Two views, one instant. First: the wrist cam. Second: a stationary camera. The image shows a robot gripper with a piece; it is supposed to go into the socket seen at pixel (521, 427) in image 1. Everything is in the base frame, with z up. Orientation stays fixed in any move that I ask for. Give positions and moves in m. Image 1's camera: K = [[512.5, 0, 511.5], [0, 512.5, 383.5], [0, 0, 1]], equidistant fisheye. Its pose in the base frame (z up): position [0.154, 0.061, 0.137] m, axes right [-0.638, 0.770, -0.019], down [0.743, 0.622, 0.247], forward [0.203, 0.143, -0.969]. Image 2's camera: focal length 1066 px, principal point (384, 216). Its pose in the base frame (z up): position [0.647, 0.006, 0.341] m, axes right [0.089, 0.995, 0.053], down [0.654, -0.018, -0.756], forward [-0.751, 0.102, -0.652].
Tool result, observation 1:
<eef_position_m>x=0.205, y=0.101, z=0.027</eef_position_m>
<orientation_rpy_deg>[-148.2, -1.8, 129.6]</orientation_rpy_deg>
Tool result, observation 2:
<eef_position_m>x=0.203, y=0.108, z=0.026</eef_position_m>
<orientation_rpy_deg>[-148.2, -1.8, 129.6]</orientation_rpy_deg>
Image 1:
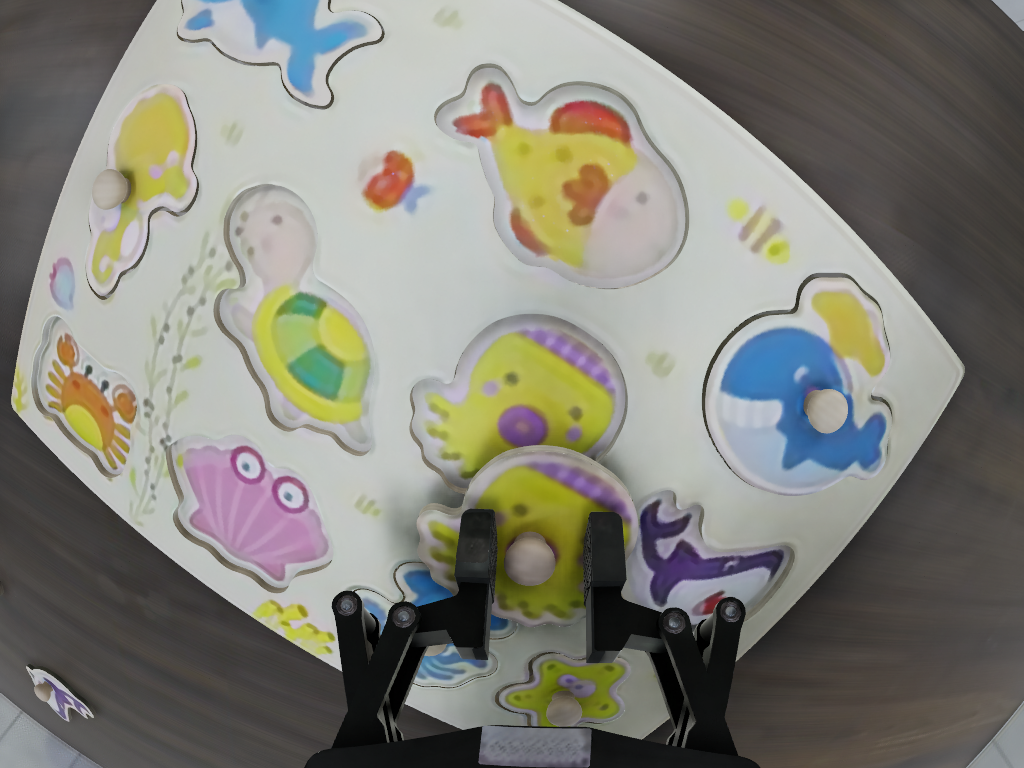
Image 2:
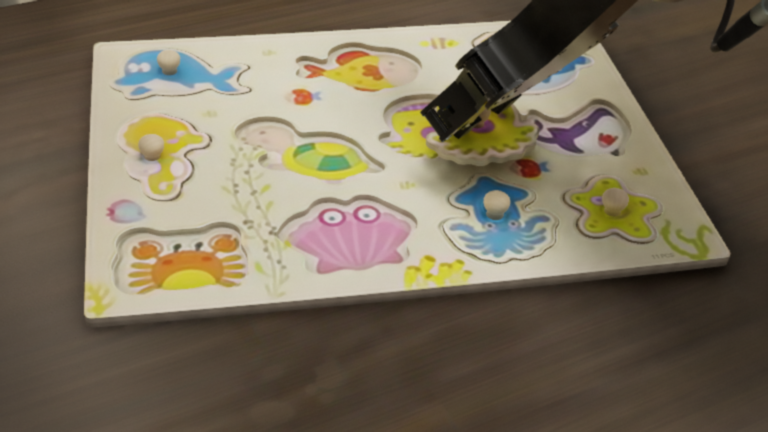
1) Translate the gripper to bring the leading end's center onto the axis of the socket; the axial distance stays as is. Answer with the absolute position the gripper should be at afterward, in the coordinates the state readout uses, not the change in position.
x=0.182, y=0.087, z=0.026
